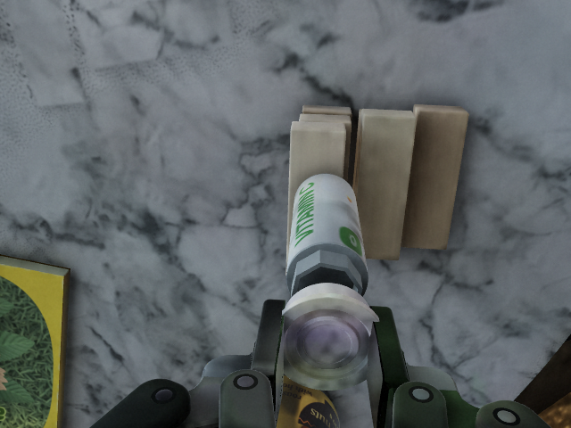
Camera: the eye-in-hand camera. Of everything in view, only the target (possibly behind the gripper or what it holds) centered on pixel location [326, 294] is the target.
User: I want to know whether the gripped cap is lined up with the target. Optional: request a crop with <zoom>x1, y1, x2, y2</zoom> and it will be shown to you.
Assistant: <zoom>270, 220, 410, 360</zoom>
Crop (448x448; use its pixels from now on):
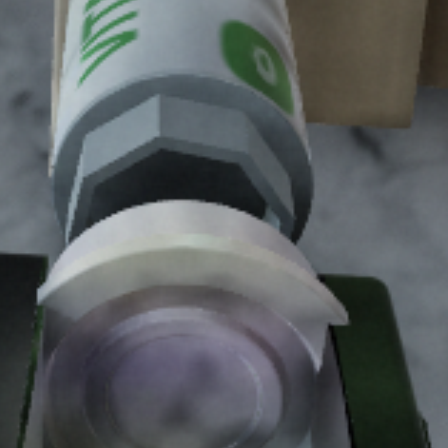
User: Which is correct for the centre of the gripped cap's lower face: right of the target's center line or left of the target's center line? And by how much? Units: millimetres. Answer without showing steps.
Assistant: Right, 0.1 mm
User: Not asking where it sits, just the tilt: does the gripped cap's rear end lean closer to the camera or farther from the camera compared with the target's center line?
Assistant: Farther
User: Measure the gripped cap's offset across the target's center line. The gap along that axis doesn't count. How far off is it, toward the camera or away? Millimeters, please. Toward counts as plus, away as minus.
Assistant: -5.2 mm
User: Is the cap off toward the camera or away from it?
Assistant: away
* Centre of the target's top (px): [178, 236]
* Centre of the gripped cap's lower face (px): [182, 319]
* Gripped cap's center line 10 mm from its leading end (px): [183, 382]
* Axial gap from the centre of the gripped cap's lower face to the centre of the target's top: 7.2 mm
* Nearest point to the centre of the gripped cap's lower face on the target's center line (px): [179, 275]
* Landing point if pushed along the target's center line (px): [181, 280]
